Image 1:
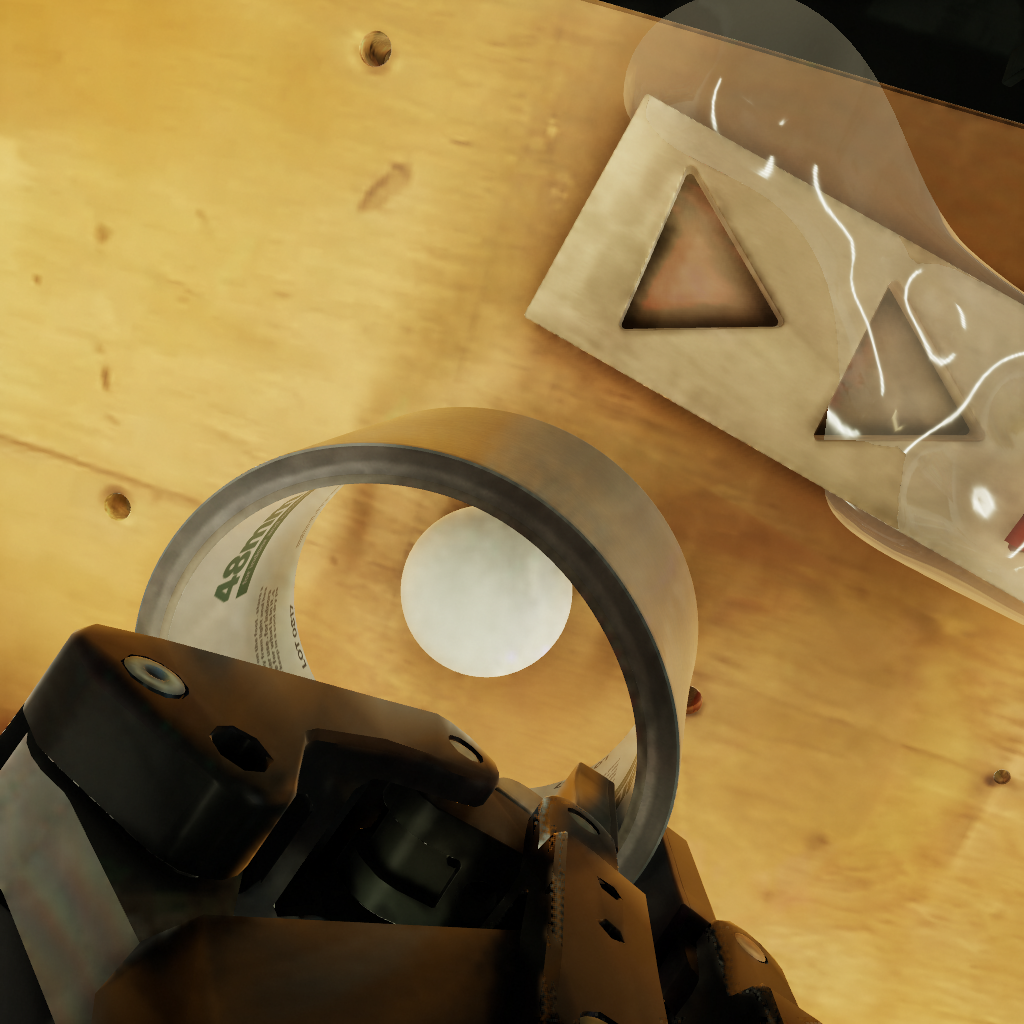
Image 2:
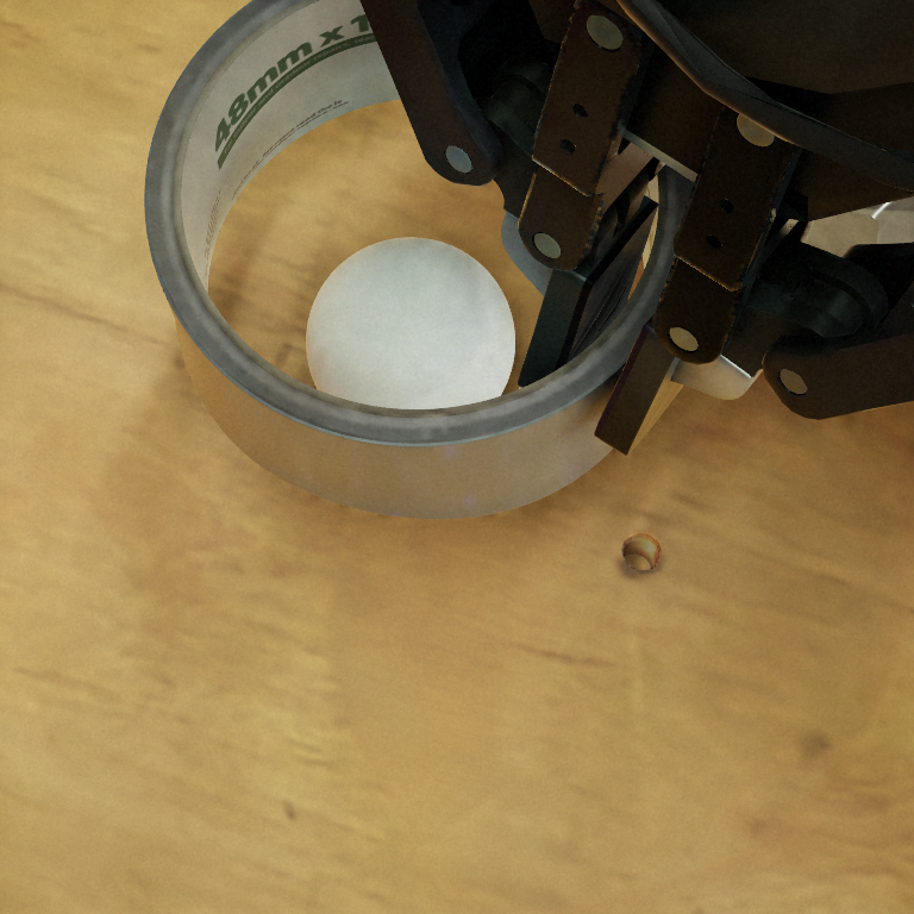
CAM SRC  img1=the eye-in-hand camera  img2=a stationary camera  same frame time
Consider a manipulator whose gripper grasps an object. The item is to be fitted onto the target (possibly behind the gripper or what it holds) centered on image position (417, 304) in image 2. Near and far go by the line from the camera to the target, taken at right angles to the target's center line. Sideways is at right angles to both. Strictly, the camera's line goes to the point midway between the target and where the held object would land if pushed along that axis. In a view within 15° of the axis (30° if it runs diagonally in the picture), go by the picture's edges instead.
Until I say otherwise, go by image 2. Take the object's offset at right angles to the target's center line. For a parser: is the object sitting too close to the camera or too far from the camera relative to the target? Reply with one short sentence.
It is too far from the camera.
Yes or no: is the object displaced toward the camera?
No
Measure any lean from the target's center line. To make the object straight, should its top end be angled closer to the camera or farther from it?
It should be angled farther from the camera.
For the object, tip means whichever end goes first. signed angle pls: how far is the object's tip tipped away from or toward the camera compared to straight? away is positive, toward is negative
+1.9°
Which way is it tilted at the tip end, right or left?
right
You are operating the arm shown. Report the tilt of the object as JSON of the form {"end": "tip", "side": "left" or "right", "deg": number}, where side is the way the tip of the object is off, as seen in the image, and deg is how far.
{"end": "tip", "side": "right", "deg": 5.7}
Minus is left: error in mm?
0.9 mm
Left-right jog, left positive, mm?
0.9 mm
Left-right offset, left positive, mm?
-0.9 mm
